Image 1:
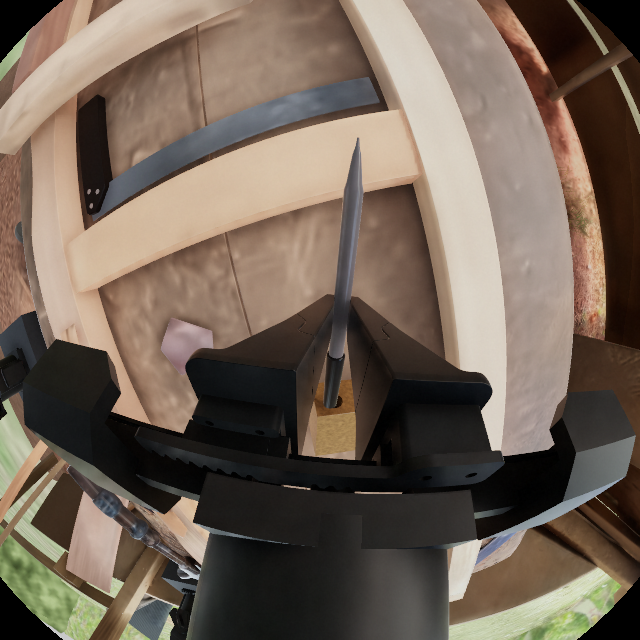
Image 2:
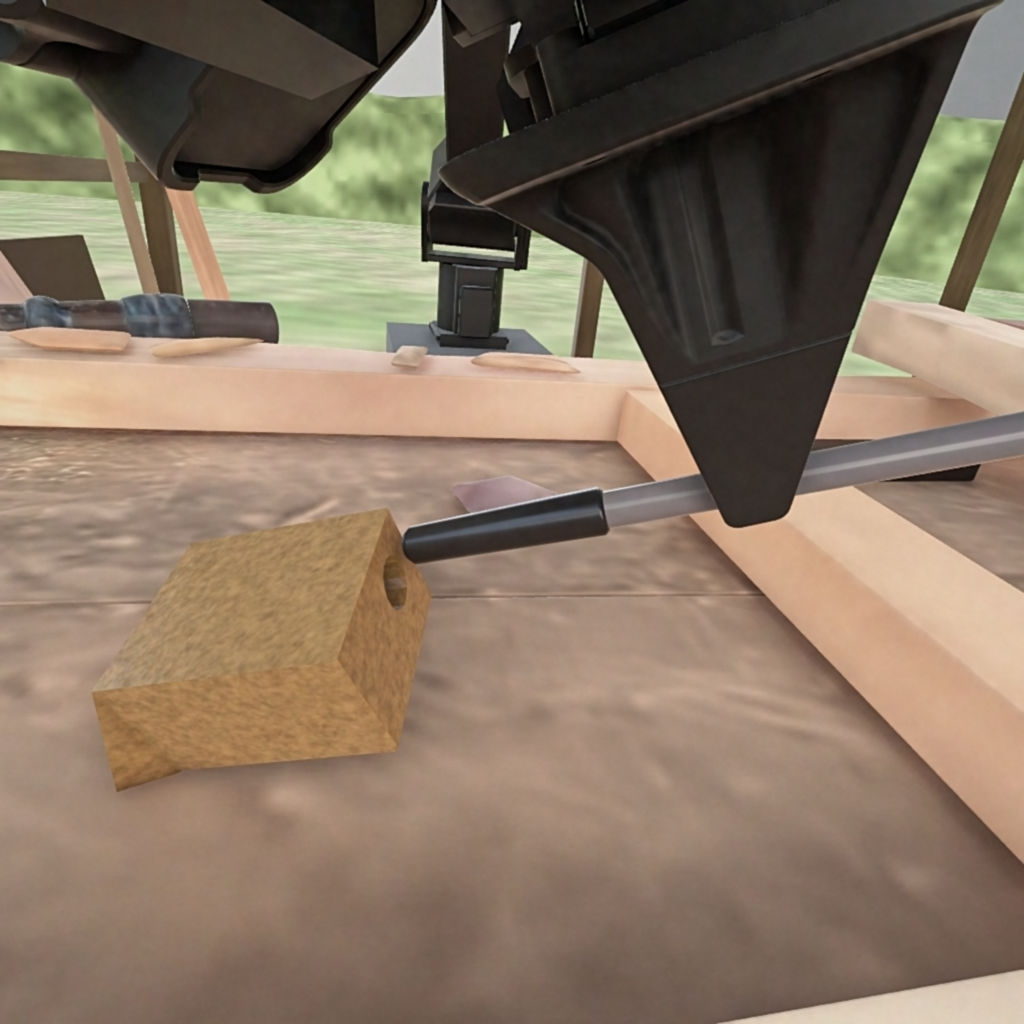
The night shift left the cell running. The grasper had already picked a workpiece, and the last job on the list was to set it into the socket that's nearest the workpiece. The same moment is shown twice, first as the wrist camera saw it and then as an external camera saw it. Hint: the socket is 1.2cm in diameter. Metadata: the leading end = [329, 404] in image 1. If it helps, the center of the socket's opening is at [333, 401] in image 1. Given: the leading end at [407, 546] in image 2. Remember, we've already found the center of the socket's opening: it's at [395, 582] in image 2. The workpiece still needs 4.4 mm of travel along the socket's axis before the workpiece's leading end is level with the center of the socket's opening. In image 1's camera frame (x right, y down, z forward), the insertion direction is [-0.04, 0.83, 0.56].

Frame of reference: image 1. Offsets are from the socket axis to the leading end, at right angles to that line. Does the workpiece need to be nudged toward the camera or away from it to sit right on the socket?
Away from it
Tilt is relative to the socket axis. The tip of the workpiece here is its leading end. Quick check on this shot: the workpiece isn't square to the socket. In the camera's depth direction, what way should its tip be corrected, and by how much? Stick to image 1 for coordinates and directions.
Toward the camera, 2°
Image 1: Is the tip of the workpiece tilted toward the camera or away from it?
away
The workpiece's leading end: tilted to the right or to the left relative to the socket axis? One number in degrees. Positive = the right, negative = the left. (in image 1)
-1
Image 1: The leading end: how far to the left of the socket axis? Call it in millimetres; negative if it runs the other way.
2
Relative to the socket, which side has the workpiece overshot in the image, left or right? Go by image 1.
Left
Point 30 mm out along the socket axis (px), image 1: [337, 368]
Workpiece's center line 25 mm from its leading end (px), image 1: [333, 377]
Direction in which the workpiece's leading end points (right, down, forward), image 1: [-0.05, 0.81, 0.58]
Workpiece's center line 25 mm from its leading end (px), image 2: [518, 526]
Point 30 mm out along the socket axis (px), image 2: [528, 562]
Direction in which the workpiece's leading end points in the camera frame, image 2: [-0.95, 0.18, 0.24]
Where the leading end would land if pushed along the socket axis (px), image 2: [389, 549]
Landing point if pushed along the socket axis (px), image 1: [329, 408]
